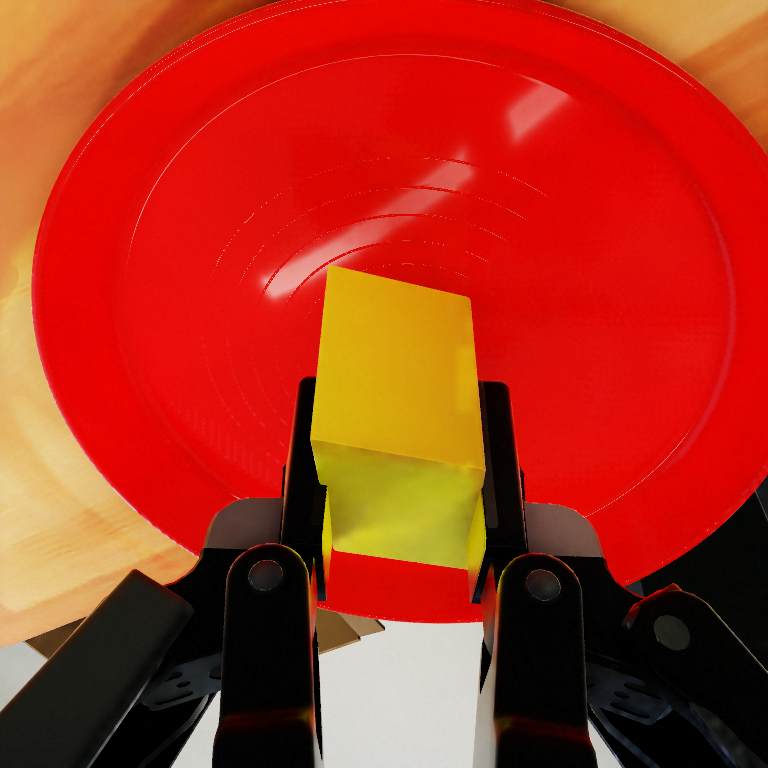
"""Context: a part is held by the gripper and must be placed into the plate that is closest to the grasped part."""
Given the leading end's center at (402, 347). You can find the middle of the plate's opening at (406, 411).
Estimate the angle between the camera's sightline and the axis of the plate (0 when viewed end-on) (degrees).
41 deg
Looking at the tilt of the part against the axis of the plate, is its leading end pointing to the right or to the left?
left
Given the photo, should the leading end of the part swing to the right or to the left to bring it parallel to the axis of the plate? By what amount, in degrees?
right, 5 deg
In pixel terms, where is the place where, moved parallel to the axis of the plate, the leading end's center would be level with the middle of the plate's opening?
(405, 324)
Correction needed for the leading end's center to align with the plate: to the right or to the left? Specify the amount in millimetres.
right, 2.6 mm
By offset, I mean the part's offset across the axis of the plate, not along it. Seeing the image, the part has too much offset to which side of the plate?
The left
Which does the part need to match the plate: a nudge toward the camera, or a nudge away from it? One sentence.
It needs a nudge away from the camera.
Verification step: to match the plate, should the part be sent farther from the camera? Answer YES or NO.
YES
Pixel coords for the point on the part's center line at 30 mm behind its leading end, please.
(402, 468)
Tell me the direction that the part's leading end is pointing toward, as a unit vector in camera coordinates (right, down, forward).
[0.02, -0.78, 0.63]
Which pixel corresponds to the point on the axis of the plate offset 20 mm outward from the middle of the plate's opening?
(400, 470)
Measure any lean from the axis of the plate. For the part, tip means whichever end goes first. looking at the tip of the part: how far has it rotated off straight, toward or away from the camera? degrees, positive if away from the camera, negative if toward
-12°
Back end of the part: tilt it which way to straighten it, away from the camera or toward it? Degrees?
Toward the camera, 12°
